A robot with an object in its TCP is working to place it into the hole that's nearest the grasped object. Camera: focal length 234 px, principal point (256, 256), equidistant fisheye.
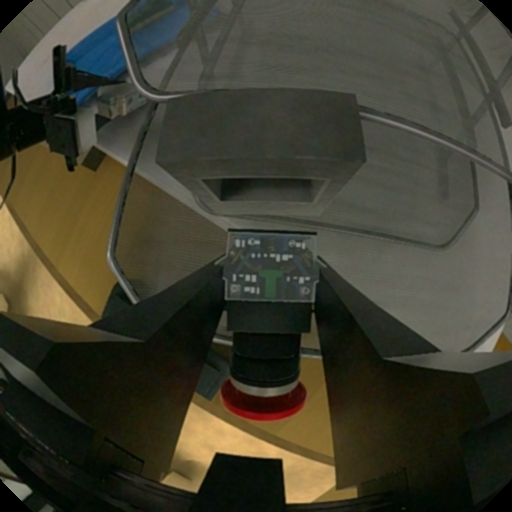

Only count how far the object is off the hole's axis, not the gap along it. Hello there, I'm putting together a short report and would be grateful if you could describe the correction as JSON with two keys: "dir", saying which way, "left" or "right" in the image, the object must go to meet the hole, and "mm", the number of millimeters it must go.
{"dir": "left", "mm": 2.8}
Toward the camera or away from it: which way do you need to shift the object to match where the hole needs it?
Toward
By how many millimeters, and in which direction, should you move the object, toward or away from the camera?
3.2 mm toward the camera
